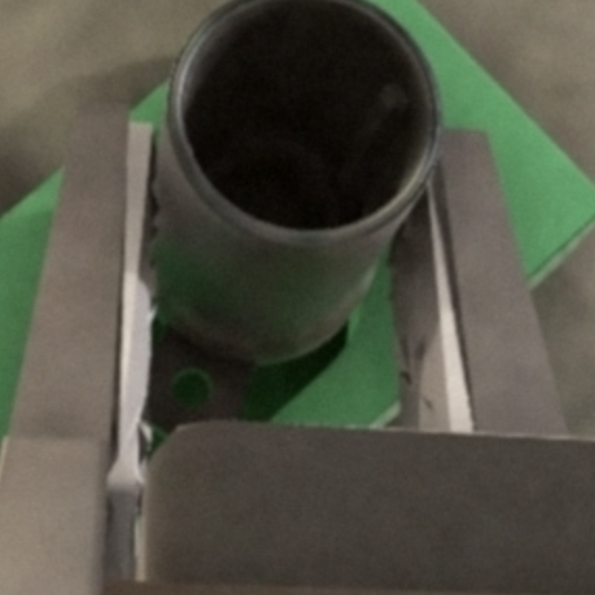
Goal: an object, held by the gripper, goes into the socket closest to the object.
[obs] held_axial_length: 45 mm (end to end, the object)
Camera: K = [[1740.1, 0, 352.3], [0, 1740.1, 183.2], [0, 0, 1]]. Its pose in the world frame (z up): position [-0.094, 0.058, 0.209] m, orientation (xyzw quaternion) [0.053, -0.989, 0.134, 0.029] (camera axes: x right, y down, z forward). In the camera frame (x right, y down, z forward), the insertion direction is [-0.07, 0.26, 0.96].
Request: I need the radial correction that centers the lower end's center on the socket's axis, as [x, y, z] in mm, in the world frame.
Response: [1.5, 0.4, 0.0]
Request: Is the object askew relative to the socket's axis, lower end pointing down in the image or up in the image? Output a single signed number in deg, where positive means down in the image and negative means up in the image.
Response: +1
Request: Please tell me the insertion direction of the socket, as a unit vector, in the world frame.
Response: [0.00, 0.00, -1.00]
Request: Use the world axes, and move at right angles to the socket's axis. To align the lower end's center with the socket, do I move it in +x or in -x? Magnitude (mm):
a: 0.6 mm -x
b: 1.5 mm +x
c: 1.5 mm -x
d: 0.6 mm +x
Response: b
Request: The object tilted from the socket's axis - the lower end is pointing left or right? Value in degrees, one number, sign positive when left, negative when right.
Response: +4
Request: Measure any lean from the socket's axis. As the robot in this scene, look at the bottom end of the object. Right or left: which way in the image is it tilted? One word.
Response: left
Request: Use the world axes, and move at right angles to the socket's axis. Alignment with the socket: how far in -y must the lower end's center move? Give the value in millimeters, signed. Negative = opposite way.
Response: -0.4
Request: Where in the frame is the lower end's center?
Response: [252, 248]
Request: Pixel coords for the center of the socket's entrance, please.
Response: [236, 271]
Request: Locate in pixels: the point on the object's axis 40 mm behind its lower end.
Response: [299, 129]
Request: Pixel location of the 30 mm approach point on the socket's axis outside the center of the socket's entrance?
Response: [238, 199]
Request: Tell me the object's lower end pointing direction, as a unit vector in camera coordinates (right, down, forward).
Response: [-0.15, 0.27, 0.95]
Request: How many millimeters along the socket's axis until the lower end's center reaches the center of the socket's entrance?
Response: Hard to tell when looking along the axis: about 0 to 16 mm. A look from the side would help.
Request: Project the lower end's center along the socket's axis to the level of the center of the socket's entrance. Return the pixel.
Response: [251, 269]
